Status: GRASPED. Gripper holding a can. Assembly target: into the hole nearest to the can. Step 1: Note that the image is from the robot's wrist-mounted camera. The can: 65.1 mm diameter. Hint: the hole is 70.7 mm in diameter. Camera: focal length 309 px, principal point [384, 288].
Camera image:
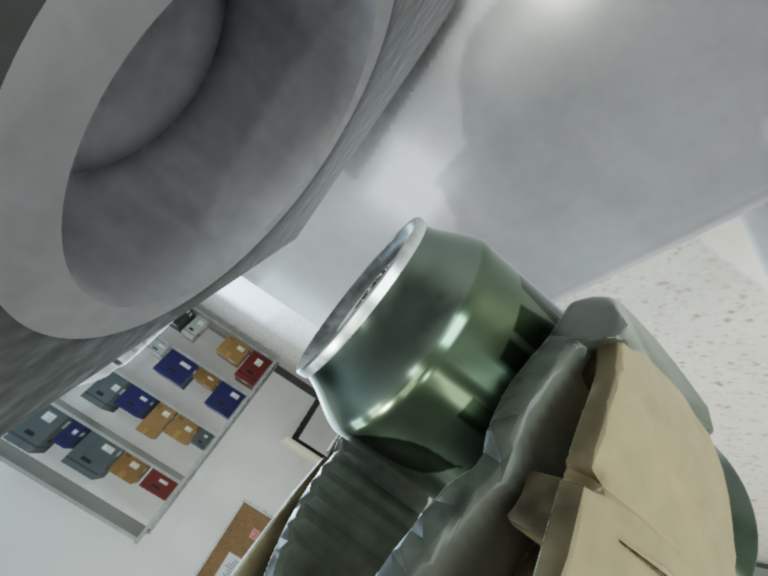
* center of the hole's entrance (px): [261, 162]
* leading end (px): [356, 290]
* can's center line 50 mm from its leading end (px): [484, 391]
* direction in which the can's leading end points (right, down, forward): [-0.77, -0.62, -0.15]
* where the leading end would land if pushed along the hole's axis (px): [260, 215]
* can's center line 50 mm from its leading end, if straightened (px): [484, 391]
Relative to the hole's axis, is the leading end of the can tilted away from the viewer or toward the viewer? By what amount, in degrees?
away, 0.3 degrees
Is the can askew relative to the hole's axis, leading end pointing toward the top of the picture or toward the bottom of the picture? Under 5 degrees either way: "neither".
neither
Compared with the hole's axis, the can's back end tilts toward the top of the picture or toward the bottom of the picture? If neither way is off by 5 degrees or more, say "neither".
neither
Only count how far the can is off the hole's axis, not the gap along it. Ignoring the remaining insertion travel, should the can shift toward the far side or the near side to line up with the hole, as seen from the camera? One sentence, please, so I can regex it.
It should shift toward the near side.
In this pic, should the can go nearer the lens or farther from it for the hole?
Nearer
